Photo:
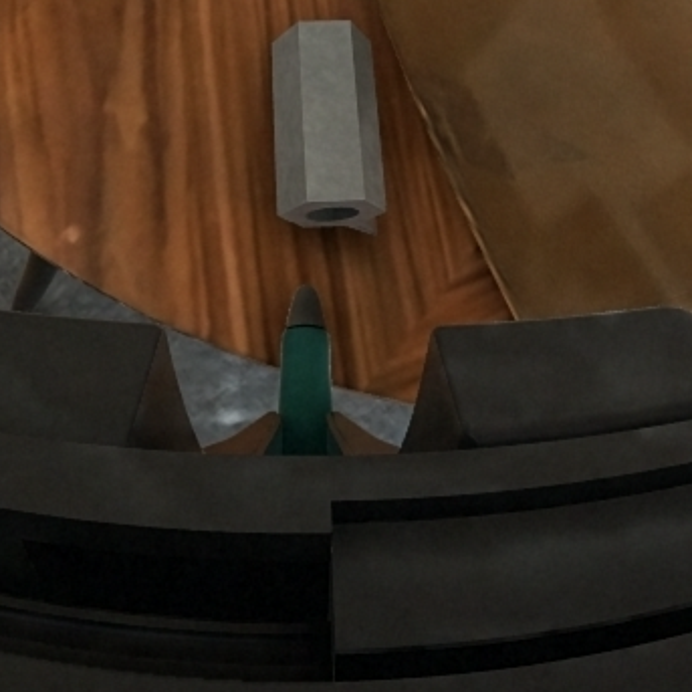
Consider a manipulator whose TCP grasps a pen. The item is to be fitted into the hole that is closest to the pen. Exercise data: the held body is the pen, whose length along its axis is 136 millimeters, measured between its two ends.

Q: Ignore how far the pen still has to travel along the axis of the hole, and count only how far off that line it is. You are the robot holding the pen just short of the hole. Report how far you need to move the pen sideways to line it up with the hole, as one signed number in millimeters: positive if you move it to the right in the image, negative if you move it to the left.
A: +6.5 mm
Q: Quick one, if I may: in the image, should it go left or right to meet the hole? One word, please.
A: right
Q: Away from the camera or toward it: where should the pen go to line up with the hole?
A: Toward it
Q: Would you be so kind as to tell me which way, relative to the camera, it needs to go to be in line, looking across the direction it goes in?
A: Toward the camera
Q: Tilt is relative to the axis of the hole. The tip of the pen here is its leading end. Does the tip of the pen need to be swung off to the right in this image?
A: No.
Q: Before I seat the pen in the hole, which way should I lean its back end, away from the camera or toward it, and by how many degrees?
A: Away from the camera, by 10 degrees.
